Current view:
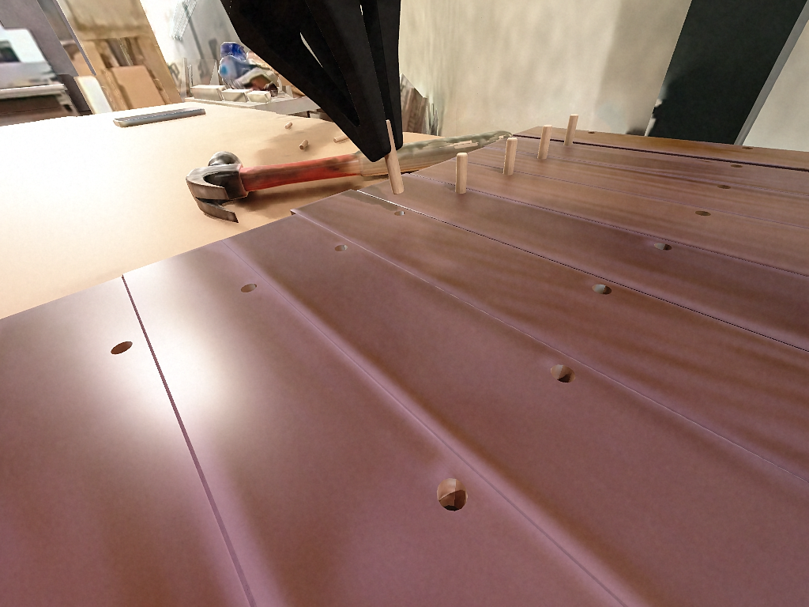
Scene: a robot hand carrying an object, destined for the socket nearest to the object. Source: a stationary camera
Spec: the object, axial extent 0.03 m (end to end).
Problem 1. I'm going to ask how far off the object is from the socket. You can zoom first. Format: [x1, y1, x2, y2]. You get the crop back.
[350, 130, 450, 230]
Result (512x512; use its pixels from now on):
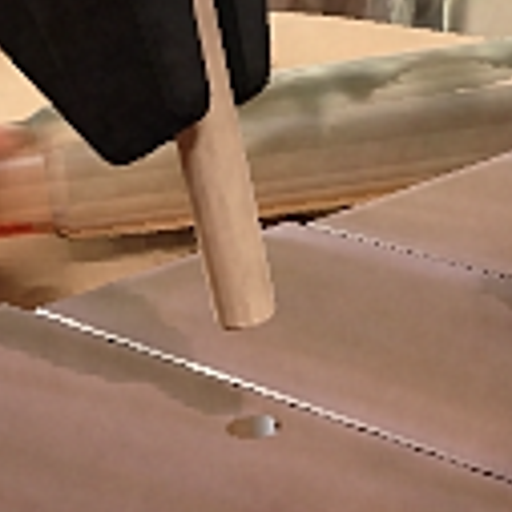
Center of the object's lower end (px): (247, 321)
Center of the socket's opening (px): (253, 427)
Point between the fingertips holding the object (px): (192, 132)
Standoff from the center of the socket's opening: 10.5 mm
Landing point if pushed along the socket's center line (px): (256, 430)
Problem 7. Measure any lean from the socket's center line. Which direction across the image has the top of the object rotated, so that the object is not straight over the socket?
Left
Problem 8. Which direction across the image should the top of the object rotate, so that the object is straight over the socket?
Right
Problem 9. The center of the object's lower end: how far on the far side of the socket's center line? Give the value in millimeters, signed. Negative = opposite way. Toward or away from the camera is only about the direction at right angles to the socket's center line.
-0.8
